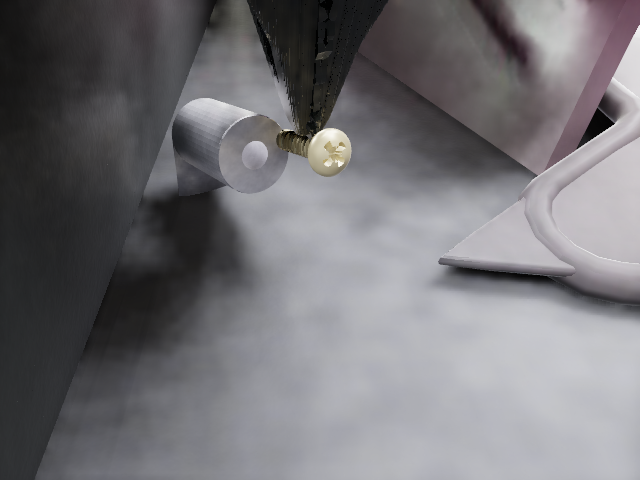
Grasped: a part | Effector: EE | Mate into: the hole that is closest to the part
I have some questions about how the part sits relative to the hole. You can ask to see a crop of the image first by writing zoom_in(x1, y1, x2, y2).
zoom_in(230, 40, 410, 220)
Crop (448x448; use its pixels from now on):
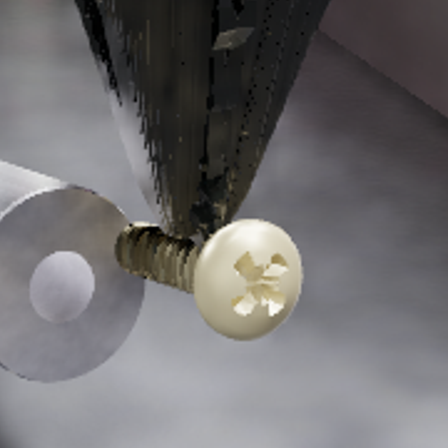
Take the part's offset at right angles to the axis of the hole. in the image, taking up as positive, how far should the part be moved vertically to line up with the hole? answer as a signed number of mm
-7.3 mm
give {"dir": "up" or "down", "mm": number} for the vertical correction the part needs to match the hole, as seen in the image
{"dir": "down", "mm": 7.3}
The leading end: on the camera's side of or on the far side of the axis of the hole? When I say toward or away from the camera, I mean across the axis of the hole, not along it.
far side
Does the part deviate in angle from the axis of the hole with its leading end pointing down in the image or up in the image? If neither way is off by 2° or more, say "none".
none
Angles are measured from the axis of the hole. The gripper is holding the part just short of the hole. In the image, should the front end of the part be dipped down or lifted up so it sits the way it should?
up
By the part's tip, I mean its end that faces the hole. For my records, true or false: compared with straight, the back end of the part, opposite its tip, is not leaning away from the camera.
True
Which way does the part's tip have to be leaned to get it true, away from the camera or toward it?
Toward
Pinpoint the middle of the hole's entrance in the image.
(62, 287)
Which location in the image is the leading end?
(138, 248)
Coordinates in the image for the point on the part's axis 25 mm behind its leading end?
(248, 280)
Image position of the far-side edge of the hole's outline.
(91, 298)
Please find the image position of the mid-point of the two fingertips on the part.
(182, 214)
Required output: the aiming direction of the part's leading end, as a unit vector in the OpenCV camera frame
[-0.49, -0.28, 0.83]
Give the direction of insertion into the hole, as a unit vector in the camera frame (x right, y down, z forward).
[-0.56, -0.33, 0.76]
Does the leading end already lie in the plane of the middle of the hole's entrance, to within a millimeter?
yes
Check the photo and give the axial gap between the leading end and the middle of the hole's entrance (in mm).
0.4 mm
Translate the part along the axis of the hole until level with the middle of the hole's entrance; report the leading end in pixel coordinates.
(136, 247)
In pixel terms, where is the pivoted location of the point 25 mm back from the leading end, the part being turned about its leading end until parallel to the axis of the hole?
(266, 295)
